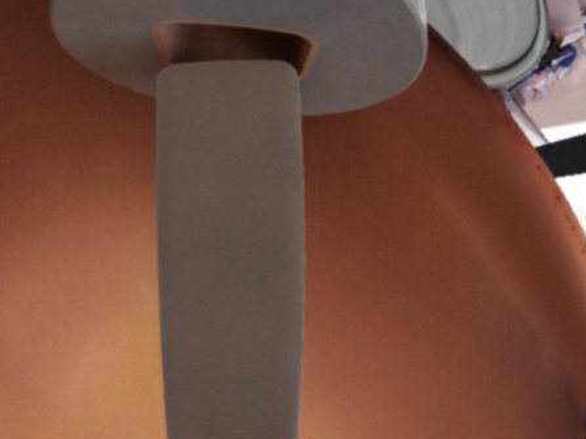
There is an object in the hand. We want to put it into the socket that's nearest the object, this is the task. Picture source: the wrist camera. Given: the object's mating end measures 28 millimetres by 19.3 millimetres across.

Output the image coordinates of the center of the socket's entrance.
[234, 52]
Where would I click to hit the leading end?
[227, 73]
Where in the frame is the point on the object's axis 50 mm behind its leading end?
[233, 307]
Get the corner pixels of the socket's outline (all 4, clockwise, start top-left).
[156, 22], [315, 37], [297, 82], [171, 68]
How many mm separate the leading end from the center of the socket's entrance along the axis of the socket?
4.6 mm
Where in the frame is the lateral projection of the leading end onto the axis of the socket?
[232, 70]
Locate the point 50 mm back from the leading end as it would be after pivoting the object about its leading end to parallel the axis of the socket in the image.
[197, 306]
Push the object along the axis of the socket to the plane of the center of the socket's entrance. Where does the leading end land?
[230, 56]
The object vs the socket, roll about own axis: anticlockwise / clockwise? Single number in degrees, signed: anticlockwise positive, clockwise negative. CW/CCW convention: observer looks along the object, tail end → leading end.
2
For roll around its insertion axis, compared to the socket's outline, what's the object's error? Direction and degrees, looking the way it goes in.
Counterclockwise 2°
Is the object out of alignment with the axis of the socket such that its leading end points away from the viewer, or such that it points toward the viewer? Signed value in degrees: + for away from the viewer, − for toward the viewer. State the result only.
-1
